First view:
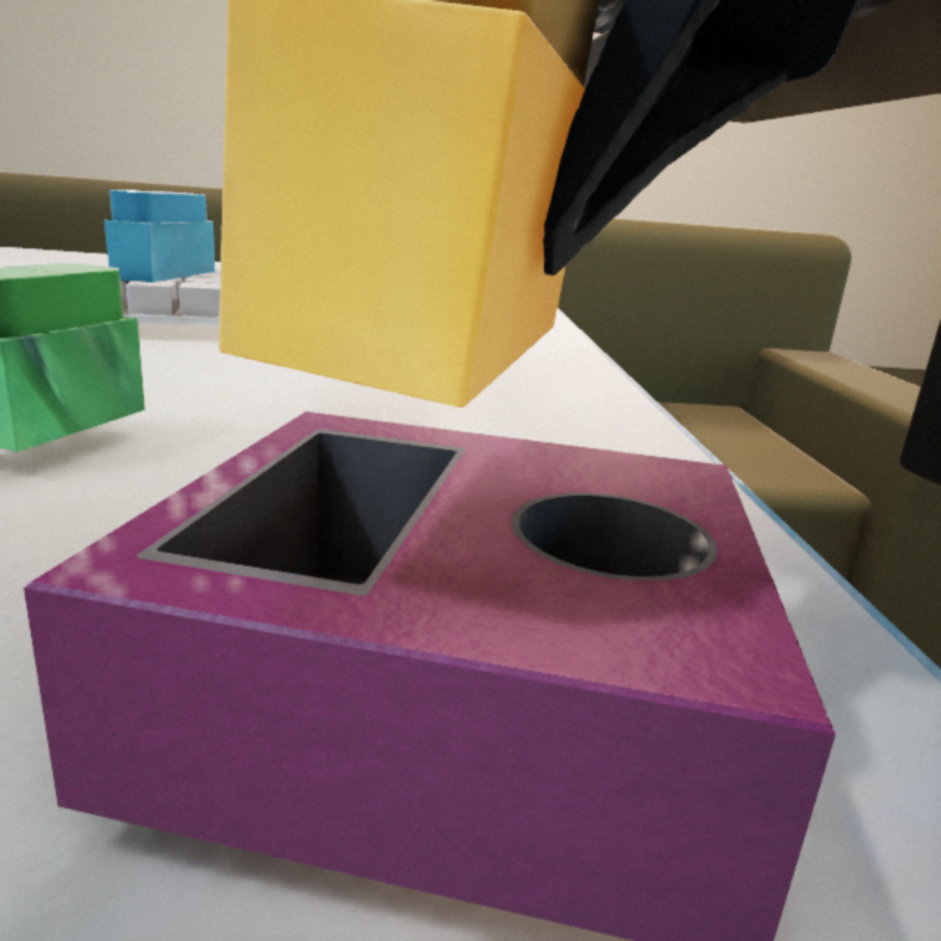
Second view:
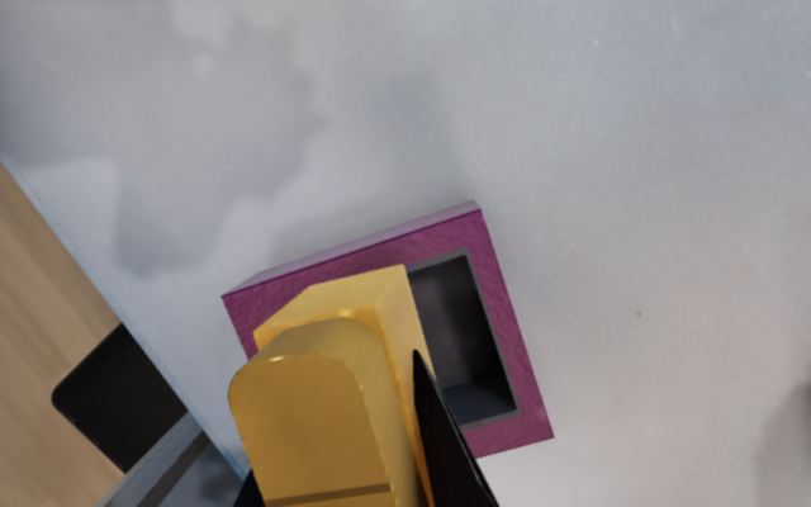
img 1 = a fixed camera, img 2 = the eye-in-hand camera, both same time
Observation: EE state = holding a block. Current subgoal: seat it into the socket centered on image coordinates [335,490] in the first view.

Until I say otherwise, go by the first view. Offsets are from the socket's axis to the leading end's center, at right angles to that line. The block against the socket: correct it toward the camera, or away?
away

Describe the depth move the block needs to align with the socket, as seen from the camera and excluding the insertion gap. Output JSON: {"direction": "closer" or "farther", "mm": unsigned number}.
{"direction": "farther", "mm": 17.6}

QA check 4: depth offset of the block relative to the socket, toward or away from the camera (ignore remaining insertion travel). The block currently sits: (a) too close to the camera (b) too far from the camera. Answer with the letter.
a

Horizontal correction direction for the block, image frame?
left

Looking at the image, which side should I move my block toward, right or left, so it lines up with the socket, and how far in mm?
Left, 13.8 mm

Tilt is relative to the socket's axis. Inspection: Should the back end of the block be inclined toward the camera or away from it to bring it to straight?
The back end should be inclined 2° away from the camera.

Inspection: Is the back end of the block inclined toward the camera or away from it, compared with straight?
The back end is inclined 2° toward the camera.

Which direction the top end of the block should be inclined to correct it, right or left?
It should be inclined to the left.

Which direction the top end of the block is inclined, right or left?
It is inclined to the right.
